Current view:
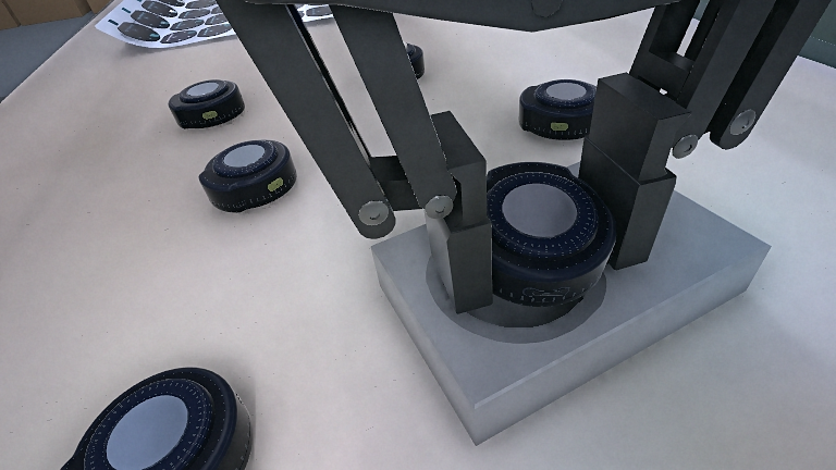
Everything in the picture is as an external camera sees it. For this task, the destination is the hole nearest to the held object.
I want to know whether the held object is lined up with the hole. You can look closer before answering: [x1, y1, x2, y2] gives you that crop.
[330, 120, 680, 470]
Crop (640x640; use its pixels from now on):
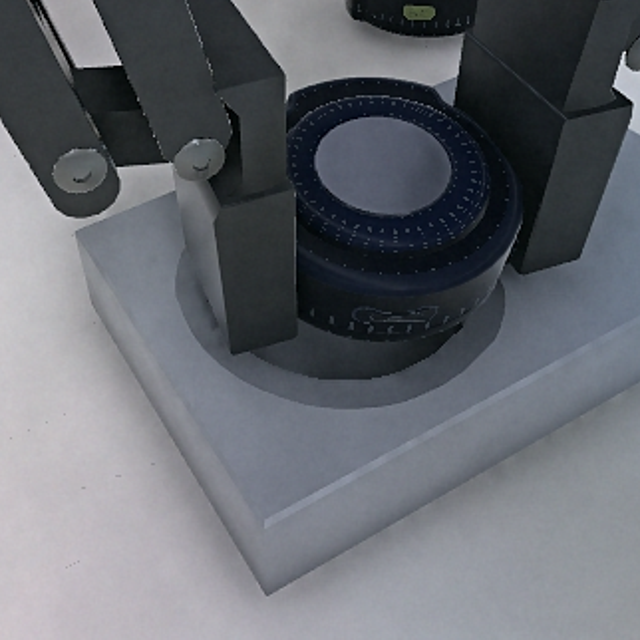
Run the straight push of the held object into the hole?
No. Swing the held object's back end 3.6 deg left and 8.4 deg farther from the camera, pivoting on its lower end. Move the held object 4 mm left and 2 mm closer to the camera. Then push it straight in.
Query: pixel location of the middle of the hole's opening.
[332, 269]
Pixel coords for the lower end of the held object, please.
[366, 227]
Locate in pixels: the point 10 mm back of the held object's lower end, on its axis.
[378, 170]
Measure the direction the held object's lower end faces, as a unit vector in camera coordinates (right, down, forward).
[0.07, 0.63, 0.77]
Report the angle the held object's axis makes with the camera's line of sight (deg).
39.0
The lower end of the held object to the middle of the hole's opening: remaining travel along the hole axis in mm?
5 mm
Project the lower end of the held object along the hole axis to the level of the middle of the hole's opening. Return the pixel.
[364, 257]
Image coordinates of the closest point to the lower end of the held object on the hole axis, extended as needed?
[334, 239]
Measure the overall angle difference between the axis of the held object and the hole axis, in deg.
9.1
